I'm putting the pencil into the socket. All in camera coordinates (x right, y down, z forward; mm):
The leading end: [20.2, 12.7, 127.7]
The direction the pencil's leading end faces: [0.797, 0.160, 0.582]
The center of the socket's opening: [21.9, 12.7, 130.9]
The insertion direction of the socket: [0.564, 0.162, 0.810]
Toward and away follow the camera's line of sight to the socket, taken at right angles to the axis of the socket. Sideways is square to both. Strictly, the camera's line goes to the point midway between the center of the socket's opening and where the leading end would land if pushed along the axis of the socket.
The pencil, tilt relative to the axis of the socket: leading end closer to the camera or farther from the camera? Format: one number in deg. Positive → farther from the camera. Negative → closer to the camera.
-19
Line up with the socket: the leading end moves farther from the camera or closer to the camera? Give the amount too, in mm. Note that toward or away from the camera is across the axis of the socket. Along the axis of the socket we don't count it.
Farther, 0.5 mm
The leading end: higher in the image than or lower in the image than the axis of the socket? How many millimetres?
Lower, 0.6 mm
